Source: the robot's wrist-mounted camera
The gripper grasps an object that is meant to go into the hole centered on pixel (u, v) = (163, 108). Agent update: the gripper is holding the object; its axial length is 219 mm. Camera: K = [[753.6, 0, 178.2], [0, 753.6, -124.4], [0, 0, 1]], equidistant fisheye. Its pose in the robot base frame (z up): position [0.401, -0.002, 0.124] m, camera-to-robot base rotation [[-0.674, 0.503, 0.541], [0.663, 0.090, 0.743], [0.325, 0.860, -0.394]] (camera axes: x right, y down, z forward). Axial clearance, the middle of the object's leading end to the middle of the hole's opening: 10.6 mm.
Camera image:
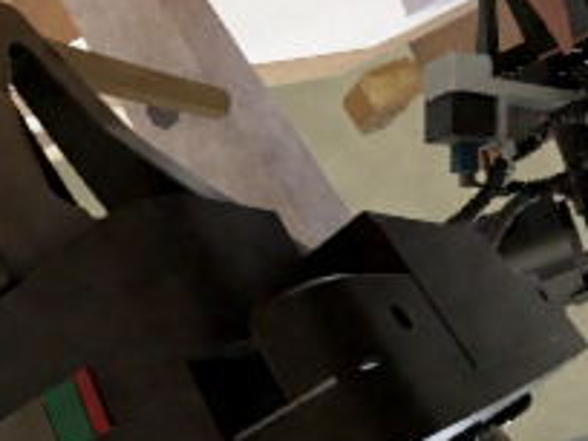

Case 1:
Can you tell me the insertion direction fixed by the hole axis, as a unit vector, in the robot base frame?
[0.16, 0.99, 0.00]

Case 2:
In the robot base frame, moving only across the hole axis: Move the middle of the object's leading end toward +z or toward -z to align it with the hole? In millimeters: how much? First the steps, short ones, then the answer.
Move toward the bottom of the picture ≈ -1.1 mm, along [0.21, -0.03, 0.98]
Move away from the viewer ≈ 25.2 mm, along [0.96, -0.16, -0.21]
z: -1.1 × 0.98 + 25.2 × -0.21 = -6.4 mm
Answer: 6.4 mm -z

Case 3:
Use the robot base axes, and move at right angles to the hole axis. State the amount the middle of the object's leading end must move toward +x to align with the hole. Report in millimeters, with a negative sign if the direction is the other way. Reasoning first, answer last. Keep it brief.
Move toward the bottom of the picture ≈ -1.1 mm, along [0.21, -0.03, 0.98]
Move away from the viewer ≈ 25.2 mm, along [0.96, -0.16, -0.21]
x: -1.1 × 0.21 + 25.2 × 0.96 = 24.0 mm
Answer: 24.0

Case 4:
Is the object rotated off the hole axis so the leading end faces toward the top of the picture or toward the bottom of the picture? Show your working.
Leading end at (217, 103)
50 mm back along its center line: (94, 72)
If it were straight, that would be at (100, 121)
The difference has a component of 49.8 px toward the top of the picture
At about 4.56 px/mm, that's 49.8 / 4.56 = 10.9 mm
Its back end leans asin(10.9 / 50) = 13° that way, so its leading end points toward the bottom of the picture
Answer: down

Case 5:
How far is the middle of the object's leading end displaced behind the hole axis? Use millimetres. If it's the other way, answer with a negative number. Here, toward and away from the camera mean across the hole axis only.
-25.2
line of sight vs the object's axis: 34°
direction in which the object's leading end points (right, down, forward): [0.58, 0.37, 0.73]
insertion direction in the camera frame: [0.54, 0.17, 0.82]
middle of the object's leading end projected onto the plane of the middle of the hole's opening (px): (236, 100)
